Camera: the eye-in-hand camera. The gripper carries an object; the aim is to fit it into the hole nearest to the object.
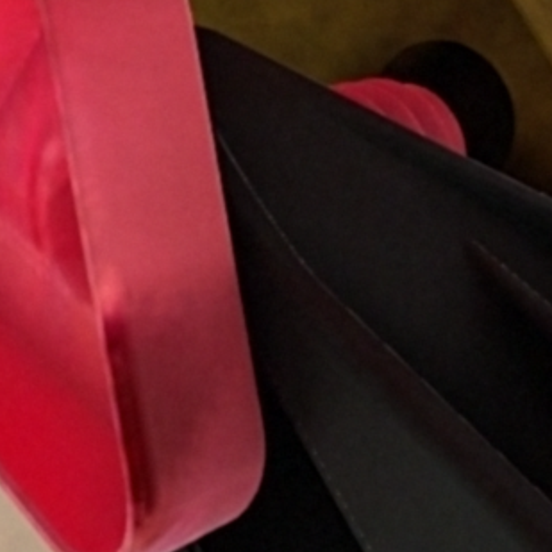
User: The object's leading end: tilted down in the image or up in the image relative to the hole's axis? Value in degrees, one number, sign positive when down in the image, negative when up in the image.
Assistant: 4
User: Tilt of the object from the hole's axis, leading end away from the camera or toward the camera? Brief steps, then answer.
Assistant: Leading end at (417, 149)
50 mm back along its center line: (35, 242)
If it were straight, that would be at (109, 264)
The difference has a component of 71.2 px away from the camera
At about 8.36 px/mm, that's 71.2 / 8.36 = 8.5 mm
Its rear end leans asin(8.5 / 50) = 10° that way, so its leading end points toward the camera
=> toward
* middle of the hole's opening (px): (439, 119)
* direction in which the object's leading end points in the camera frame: [0.72, -0.15, 0.68]
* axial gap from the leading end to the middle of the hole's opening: 3.3 mm
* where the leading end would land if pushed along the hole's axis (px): (430, 144)
